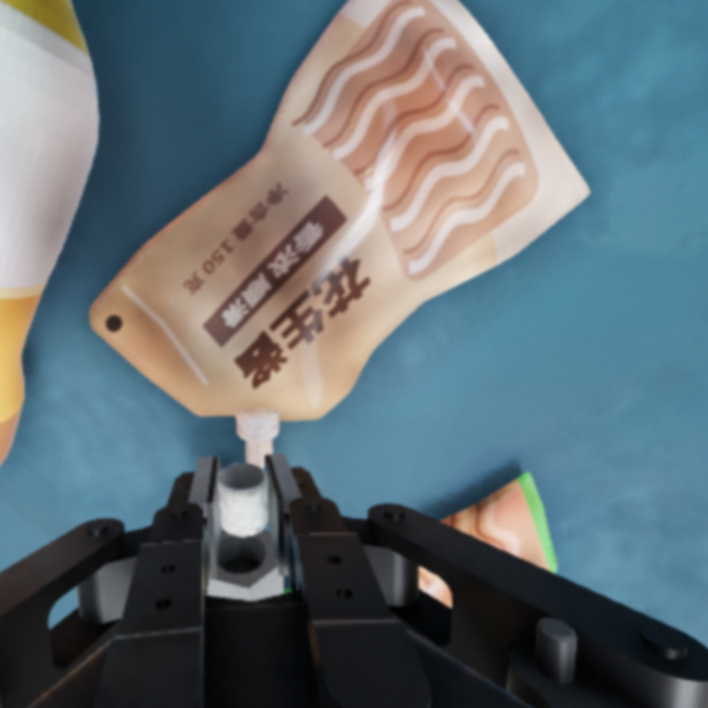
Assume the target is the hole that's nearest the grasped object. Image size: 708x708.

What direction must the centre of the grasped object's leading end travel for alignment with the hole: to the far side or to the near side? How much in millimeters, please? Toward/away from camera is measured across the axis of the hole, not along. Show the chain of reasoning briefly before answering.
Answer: Leading end at [244, 521], hole at [240, 552]
Gap along the axis ≈ 18.7 mm
Pushed straight in, it lands at [246, 562]
Its miss has a component of 10.3 px to the near side
Scale that way ≈ 2.14 px/mm
Offset = 10.3 / 2.14 = 4.8 mm
Final answer: 4.8 mm to the far side

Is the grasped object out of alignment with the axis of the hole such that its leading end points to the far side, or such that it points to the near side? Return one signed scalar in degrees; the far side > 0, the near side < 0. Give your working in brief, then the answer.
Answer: If it were straight, the grasped object would be seen about 49° from end-on
It's seen about 47° from end-on
Its rear end leans 49 - 47 = 2° to the near side, so its leading end points to the far side
Final answer: 2
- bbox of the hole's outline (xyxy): [214, 534, 265, 573]
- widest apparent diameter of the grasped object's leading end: 48 px
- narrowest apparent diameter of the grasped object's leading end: 35 px
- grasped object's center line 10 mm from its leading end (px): [243, 498]
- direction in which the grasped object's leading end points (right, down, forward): [0.03, 0.92, 0.40]
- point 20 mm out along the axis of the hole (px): [237, 509]
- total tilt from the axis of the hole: 2°
